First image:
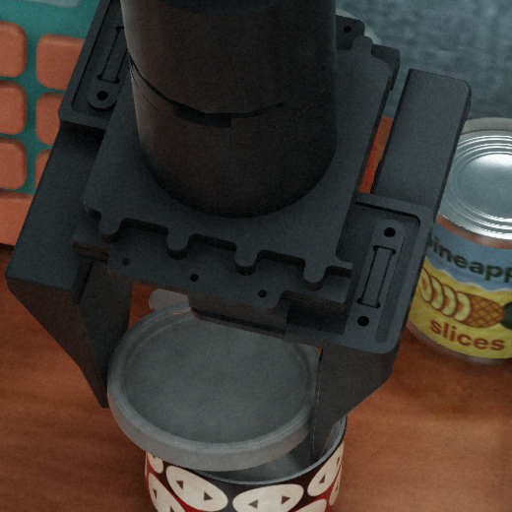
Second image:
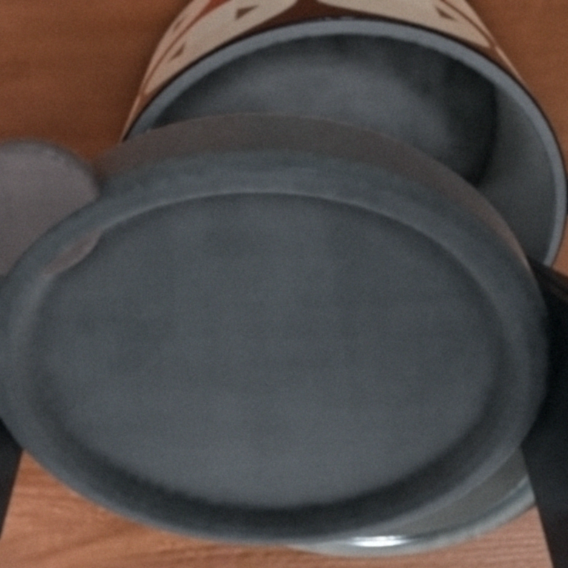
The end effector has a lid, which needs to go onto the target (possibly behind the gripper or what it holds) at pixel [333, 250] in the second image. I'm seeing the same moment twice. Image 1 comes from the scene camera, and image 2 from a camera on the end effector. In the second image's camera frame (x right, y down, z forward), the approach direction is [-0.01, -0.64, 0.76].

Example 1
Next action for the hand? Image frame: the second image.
Shift the lid 9.3 mm to the right and 6.6 mm toward the viewer. Then push it straight on.
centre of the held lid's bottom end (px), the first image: [216, 392]
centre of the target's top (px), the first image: [248, 410]
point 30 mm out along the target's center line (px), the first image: [253, 344]
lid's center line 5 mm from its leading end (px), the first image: [216, 381]
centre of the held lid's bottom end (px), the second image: [268, 349]
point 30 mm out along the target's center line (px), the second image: [352, 427]
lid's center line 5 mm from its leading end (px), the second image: [267, 378]
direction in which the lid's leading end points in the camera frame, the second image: [0.01, -0.64, 0.77]
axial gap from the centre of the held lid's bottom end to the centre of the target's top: 12.1 mm
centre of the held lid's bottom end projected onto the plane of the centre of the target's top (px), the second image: [269, 289]
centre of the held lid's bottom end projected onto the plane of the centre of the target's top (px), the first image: [214, 419]
